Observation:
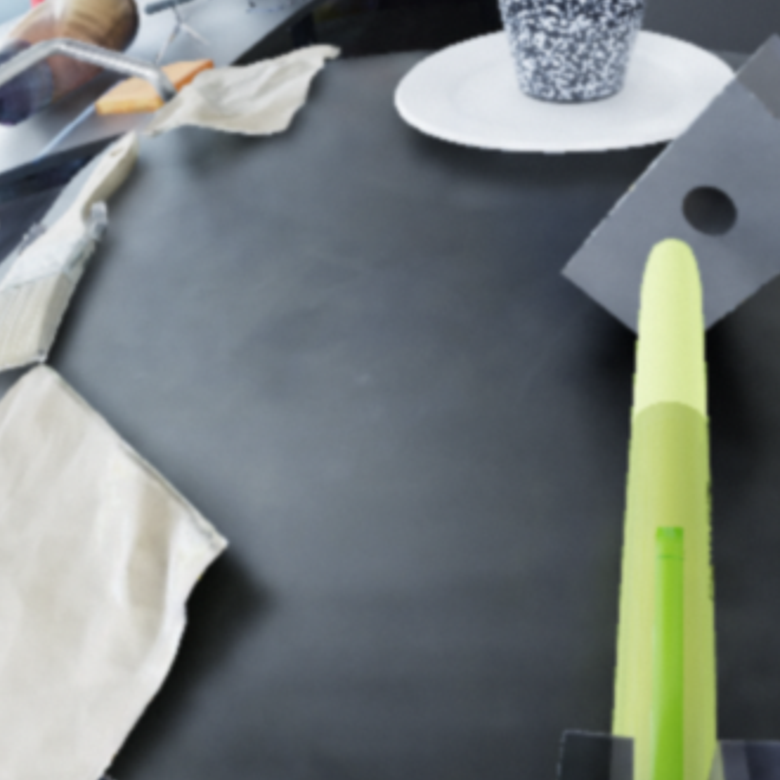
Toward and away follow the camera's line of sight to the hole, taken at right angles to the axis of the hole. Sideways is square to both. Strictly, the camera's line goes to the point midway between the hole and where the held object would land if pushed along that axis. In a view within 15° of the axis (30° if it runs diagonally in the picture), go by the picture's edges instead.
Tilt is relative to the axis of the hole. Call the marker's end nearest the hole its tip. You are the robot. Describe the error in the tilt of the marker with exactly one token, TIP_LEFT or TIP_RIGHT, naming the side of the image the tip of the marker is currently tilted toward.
TIP_LEFT
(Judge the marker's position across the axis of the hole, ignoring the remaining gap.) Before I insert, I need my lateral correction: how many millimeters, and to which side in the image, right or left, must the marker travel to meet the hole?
2.0 mm, right
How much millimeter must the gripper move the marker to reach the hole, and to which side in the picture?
2.0 mm to the right
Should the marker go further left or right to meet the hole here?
right
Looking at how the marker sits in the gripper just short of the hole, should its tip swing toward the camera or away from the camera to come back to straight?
Its tip should swing 9° toward the camera.
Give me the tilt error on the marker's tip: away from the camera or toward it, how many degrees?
Away from the camera, 9°
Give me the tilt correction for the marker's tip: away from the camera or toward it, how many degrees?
Toward the camera, 9°
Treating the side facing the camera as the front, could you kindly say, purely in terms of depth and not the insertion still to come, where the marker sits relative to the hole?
In front of it
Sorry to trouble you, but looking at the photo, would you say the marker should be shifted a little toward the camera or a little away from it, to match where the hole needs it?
away
